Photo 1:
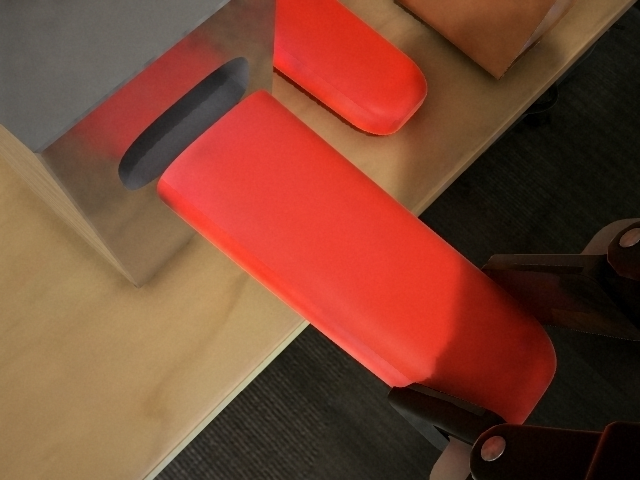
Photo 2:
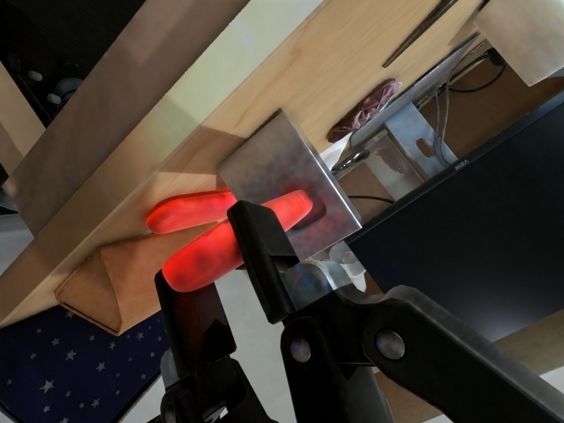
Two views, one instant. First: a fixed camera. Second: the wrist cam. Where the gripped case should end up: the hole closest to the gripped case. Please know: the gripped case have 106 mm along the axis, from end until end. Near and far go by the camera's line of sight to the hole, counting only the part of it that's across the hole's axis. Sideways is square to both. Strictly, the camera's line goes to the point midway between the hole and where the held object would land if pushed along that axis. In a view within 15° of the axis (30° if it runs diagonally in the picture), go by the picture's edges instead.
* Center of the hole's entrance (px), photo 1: (188, 123)
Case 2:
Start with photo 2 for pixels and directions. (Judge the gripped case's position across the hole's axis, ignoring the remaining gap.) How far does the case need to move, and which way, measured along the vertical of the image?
7.4 mm toward the bottom
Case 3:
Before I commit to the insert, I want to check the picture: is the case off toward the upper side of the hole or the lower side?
It's off toward the upper side in the picture.
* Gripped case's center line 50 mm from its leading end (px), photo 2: (260, 227)
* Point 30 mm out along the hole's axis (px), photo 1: (273, 193)
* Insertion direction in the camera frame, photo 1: [-0.76, -0.63, 0.14]
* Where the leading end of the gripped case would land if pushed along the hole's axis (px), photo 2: (287, 211)
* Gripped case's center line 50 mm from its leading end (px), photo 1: (354, 259)
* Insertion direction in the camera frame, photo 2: [0.30, -0.14, 0.94]
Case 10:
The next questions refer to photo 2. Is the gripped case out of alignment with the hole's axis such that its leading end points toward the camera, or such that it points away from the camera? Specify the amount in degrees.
0 degrees
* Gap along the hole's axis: 6.2 mm
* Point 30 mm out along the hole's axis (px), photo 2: (284, 225)
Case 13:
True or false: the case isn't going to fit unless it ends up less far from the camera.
True
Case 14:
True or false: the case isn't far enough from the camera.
False
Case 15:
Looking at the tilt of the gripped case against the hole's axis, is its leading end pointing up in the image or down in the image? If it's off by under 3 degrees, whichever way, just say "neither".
neither
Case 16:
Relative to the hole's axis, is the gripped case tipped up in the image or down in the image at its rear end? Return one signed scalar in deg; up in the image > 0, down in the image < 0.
-1
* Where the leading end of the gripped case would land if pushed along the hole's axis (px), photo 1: (199, 131)
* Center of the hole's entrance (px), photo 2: (296, 217)
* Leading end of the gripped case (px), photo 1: (215, 144)
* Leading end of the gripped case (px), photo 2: (285, 212)
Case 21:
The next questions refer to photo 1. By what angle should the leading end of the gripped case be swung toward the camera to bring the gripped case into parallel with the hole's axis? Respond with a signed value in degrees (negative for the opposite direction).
1
